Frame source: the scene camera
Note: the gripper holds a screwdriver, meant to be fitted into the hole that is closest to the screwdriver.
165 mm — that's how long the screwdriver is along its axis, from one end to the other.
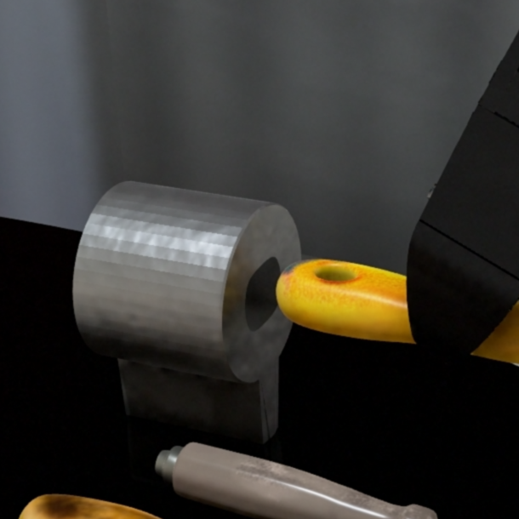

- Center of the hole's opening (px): [263, 294]
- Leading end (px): [277, 286]
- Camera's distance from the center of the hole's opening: 47.3 cm
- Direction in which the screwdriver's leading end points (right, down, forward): [-0.88, -0.17, 0.45]
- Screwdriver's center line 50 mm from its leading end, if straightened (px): [465, 318]
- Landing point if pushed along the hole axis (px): [253, 281]
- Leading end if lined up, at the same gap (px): [287, 298]
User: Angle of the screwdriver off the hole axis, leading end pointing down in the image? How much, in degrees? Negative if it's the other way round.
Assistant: -1.0
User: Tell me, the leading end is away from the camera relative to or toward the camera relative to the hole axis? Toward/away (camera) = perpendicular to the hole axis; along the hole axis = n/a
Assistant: Toward
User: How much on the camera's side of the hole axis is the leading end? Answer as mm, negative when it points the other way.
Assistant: 7.3
